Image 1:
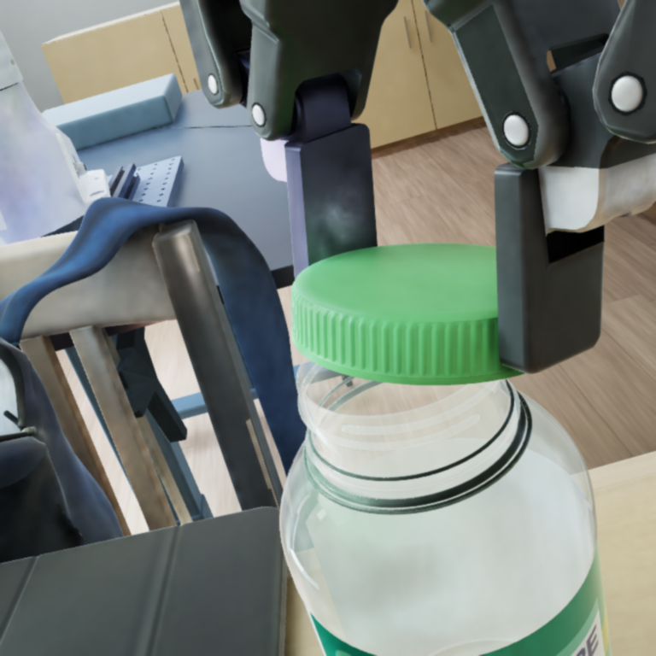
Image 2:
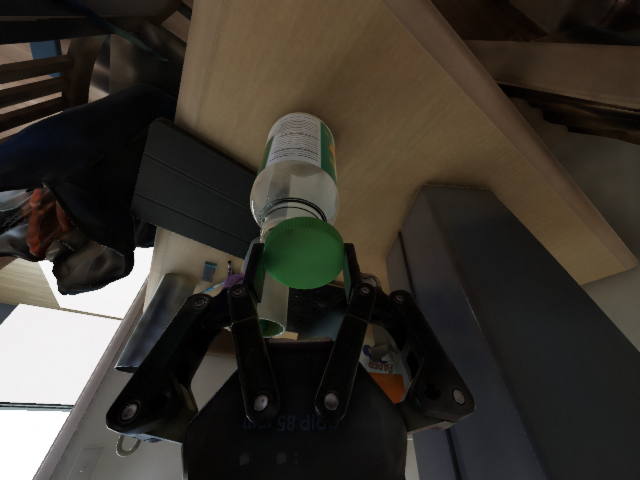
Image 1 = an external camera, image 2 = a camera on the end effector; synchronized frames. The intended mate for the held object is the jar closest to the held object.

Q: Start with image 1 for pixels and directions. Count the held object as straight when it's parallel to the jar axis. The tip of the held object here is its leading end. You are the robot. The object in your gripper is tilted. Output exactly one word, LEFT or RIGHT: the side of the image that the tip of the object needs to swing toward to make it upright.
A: RIGHT

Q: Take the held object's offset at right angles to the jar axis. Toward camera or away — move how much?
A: 6.8 mm away from the camera.

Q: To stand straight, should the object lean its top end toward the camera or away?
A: toward

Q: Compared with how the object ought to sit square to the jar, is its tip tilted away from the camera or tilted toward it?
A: Toward it

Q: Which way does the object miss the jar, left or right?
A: right

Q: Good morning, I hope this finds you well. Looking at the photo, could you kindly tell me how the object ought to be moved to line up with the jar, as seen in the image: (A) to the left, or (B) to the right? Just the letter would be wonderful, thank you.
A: A

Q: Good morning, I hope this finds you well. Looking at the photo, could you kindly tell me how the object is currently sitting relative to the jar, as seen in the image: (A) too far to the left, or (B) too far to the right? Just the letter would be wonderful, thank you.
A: B
